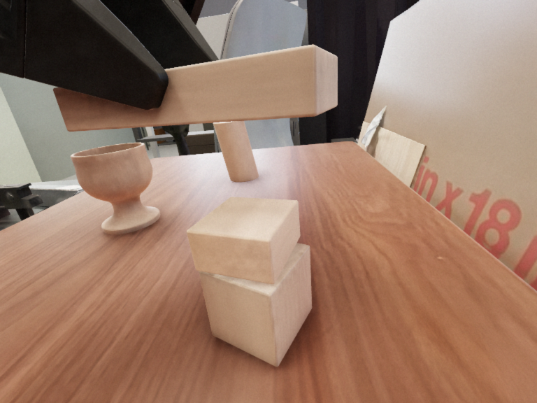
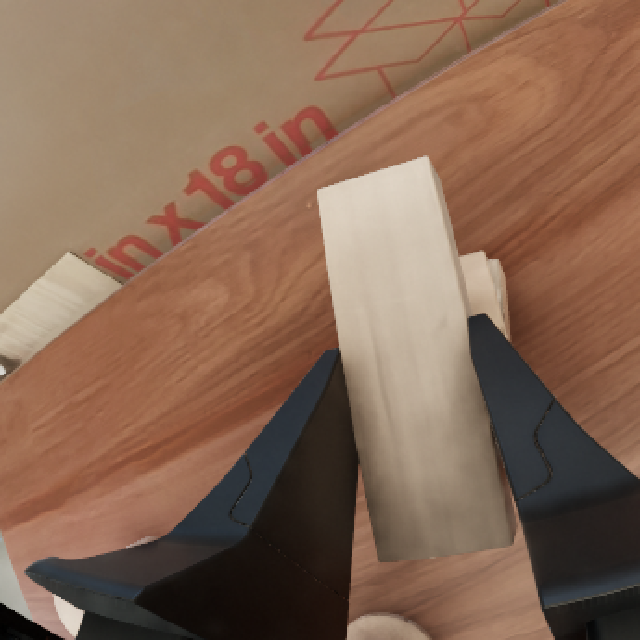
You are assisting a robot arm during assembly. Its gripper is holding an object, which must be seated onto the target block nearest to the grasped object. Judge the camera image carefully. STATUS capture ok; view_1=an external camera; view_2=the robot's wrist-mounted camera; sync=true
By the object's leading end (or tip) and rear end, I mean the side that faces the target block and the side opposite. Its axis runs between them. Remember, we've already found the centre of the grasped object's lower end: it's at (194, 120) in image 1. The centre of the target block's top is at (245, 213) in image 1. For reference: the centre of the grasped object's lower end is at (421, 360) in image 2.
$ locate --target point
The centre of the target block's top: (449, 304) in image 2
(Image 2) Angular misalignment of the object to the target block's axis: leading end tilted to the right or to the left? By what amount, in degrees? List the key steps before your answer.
Leading end at (421, 360)
10 mm back along its center line: (410, 357)
If it were straight, that would be at (411, 357)
The difference has a component of 0.3 px to the left
At about 4.41 px/mm, that's 0.3 / 4.41 = 0.1 mm
Its rear end leans asin(0.1 / 10) = 1° that way, so its leading end points to the right
Final answer: Right, 1°
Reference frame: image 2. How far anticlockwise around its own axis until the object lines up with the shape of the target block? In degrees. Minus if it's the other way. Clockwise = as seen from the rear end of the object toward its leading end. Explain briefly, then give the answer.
Across its leading end, its midline runs from (387, 193) to (456, 538)
Matched to the target block, that would run from (387, 193) to (456, 538)
So it's rolled about 0°
Final answer: 0
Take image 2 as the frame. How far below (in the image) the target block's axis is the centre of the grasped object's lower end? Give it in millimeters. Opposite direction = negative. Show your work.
Leading end at (421, 360), target block at (449, 304)
Gap along the axis ≈ 30.7 mm
Pushed straight on, it lands at (443, 364)
Its miss has a component of 59.5 px toward the bottom of the picture
Scale that way ≈ 3.26 px/mm
Offset = 59.5 / 3.26 = 18.3 mm
Final answer: +18.3
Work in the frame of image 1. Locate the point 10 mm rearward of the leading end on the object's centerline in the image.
(188, 87)
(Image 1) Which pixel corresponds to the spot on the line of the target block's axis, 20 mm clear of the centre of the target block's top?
(237, 154)
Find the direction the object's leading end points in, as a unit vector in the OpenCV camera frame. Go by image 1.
[0.09, 0.92, 0.37]
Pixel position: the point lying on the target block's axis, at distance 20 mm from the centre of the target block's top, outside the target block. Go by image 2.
(437, 293)
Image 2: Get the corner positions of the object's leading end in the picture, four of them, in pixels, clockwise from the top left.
(338, 208), (440, 178), (517, 527), (396, 545)
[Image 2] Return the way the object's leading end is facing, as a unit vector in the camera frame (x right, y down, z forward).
[0.29, 0.33, 0.90]
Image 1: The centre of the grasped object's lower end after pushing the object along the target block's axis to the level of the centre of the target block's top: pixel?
(211, 204)
